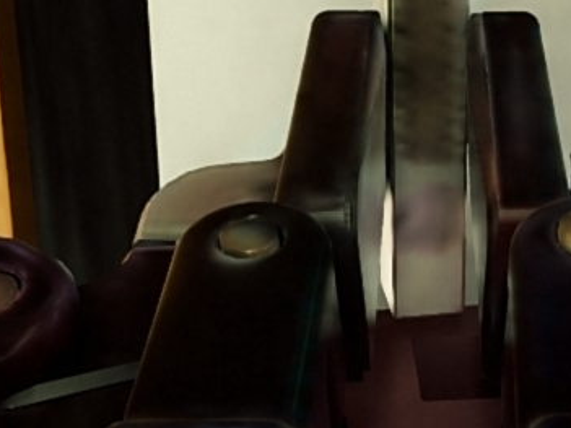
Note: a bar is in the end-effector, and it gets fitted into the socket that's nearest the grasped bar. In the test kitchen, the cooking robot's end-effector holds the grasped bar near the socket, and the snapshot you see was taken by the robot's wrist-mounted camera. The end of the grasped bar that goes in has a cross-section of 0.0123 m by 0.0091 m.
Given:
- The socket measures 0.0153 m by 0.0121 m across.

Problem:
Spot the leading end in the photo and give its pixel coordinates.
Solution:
[421, 299]

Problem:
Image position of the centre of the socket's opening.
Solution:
[464, 365]

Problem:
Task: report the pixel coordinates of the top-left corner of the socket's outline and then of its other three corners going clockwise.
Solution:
[411, 337], [503, 332], [523, 396], [421, 402]

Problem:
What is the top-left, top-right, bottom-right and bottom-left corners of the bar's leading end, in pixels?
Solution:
[380, 283], [447, 277], [465, 316], [393, 323]

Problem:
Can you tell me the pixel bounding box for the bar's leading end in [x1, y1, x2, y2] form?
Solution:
[380, 277, 465, 323]

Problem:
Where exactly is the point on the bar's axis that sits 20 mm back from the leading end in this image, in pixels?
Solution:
[420, 152]

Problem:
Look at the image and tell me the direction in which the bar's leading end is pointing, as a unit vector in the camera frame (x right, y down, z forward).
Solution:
[0.00, 0.90, 0.44]

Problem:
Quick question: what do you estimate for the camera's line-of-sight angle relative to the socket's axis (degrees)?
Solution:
59

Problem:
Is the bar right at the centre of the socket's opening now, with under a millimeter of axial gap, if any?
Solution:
No

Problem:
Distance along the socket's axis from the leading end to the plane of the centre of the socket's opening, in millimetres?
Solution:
5 mm

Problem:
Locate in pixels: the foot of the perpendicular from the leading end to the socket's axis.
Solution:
[465, 330]

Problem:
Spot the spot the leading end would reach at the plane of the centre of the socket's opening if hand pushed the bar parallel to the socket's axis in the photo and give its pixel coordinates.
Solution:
[422, 332]

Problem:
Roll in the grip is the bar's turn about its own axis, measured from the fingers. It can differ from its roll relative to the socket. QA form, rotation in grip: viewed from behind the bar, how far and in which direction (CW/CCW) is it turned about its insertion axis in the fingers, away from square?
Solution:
11° CCW

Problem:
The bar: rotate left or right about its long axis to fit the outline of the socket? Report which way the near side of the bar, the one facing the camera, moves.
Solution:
Left

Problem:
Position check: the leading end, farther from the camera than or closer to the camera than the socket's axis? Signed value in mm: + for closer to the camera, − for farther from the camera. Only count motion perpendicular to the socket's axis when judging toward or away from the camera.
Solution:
-8

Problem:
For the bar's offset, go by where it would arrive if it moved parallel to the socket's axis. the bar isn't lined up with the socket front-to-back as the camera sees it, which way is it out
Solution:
back, away from the camera

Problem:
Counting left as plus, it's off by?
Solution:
5 mm

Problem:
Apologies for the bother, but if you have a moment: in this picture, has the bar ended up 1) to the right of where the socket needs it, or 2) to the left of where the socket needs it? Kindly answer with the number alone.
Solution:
2

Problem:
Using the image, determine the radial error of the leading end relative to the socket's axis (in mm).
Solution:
10
